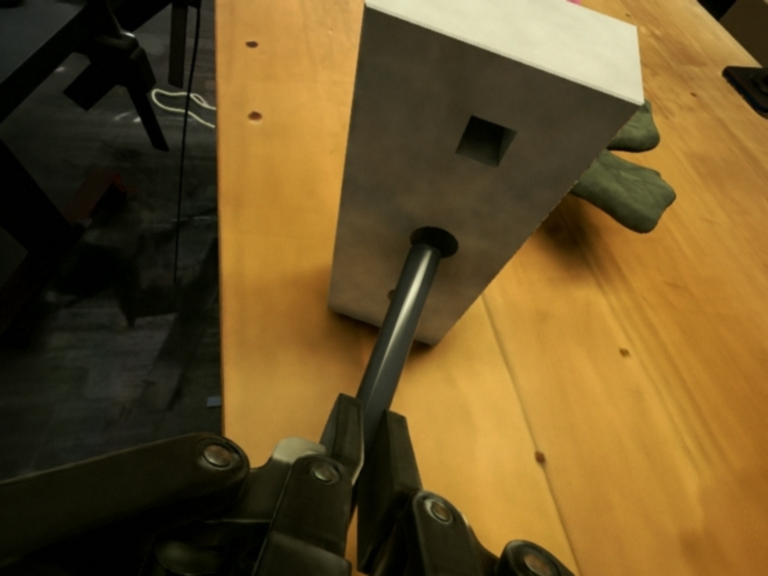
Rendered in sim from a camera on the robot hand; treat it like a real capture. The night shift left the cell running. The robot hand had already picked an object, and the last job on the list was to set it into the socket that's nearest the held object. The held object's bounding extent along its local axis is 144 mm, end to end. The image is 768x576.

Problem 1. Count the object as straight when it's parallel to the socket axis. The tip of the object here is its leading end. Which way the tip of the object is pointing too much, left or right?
It points too much to the right.

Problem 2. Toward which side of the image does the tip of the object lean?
Right

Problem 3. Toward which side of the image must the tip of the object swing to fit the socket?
Left

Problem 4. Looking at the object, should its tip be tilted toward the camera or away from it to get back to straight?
away

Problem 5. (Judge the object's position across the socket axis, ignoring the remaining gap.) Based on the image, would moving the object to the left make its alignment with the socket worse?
Yes

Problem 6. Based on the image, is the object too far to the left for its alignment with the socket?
Yes
